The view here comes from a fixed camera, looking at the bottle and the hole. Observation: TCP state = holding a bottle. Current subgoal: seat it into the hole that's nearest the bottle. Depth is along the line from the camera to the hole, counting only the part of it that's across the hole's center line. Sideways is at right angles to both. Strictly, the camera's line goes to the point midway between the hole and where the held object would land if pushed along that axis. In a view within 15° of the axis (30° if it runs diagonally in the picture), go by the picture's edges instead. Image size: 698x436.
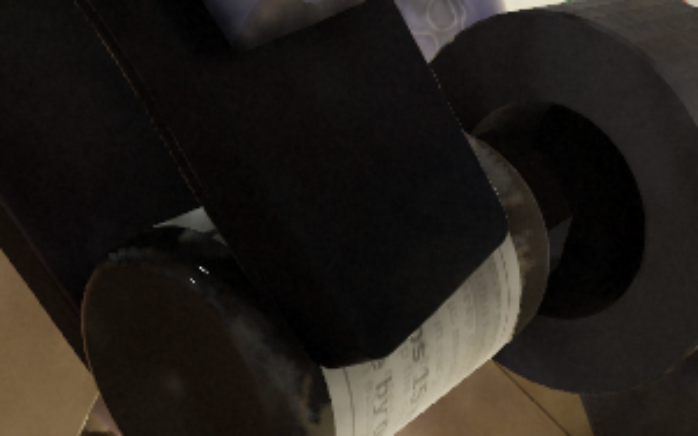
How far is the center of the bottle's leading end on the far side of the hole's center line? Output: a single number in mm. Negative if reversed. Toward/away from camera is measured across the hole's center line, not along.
+2.2

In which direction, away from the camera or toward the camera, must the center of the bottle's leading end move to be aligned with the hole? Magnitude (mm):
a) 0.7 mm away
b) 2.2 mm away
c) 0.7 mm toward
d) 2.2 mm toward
d

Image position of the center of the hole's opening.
(544, 212)

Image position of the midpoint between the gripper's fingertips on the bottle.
(310, 328)

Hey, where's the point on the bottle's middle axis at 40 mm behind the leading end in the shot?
(238, 360)

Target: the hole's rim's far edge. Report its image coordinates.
(468, 247)

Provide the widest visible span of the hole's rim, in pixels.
227 px

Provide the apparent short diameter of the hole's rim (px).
179 px

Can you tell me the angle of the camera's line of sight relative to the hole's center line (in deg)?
38.1 degrees

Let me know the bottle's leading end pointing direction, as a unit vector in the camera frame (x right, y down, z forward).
[0.49, -0.33, 0.81]

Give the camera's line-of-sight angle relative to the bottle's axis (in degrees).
40.8 degrees

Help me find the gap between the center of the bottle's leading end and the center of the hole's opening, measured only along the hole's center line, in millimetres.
3.8 mm

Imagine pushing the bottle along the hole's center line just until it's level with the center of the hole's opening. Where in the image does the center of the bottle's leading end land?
(522, 198)
